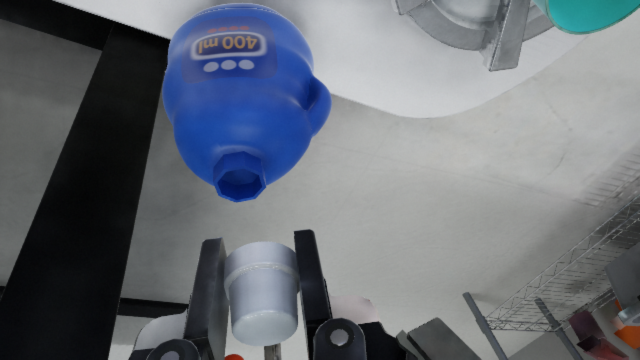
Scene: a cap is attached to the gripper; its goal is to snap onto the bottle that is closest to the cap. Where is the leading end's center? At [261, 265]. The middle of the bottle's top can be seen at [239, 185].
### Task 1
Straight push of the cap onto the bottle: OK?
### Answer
Not yet. Tilt the cap's rear end 4° to the far side, pivoting on its leading end. Shift the cap 6.6 mm left and 4.6 mm to the near side. Then push it straight on.
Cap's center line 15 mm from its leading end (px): [264, 304]
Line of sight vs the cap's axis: 52°
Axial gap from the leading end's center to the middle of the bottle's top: 33.4 mm
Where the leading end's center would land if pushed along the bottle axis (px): [257, 192]
